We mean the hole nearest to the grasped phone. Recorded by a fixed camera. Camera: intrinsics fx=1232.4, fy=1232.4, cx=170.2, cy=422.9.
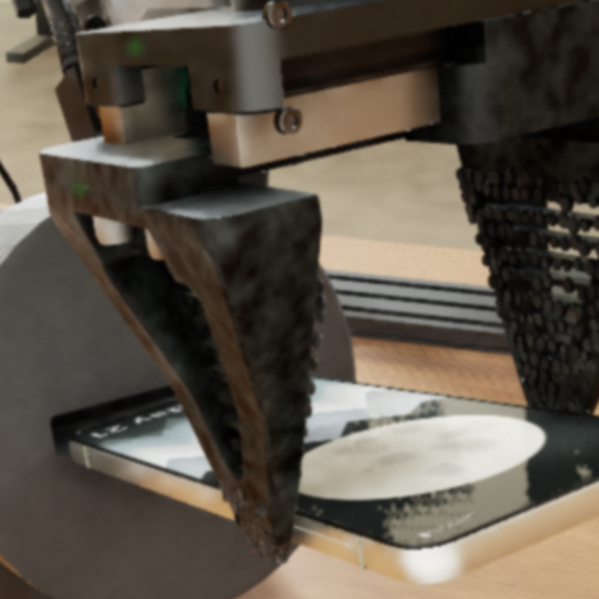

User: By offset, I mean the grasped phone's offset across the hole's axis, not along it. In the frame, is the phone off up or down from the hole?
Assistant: down

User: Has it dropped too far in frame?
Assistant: Yes

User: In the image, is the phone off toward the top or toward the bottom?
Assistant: Bottom

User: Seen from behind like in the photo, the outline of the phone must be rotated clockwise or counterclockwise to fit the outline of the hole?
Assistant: clockwise

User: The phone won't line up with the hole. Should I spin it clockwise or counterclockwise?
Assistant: Spin it 2° clockwise.
